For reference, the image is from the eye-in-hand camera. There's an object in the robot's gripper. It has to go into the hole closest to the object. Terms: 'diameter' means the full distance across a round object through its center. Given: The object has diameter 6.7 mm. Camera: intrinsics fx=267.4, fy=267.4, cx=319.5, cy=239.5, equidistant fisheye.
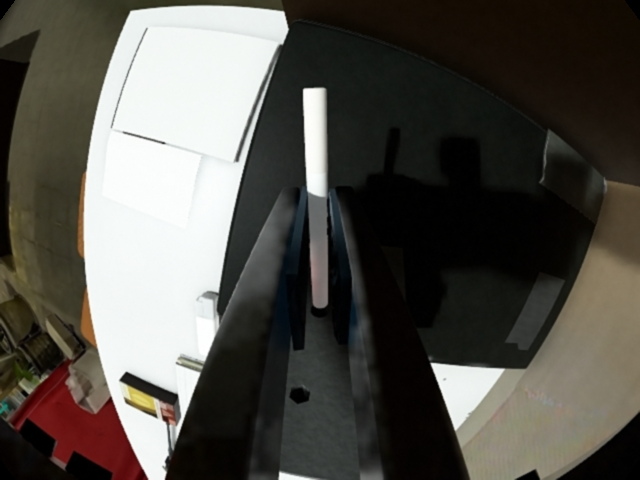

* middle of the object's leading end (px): (320, 303)
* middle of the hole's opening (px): (319, 310)
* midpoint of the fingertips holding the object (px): (317, 212)
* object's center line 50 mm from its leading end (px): (317, 203)
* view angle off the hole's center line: 37 degrees
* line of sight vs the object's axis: 42 degrees
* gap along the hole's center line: 2.3 mm
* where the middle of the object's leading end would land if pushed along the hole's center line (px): (320, 306)

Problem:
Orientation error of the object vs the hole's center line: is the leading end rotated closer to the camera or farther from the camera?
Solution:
closer

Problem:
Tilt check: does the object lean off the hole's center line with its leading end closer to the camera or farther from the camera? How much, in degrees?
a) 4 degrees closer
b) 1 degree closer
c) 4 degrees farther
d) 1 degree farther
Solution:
a

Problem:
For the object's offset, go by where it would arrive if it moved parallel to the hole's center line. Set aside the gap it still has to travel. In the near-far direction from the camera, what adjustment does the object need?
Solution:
Move it nearer the camera.

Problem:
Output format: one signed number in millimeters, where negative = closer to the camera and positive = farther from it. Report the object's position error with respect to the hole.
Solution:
2.2
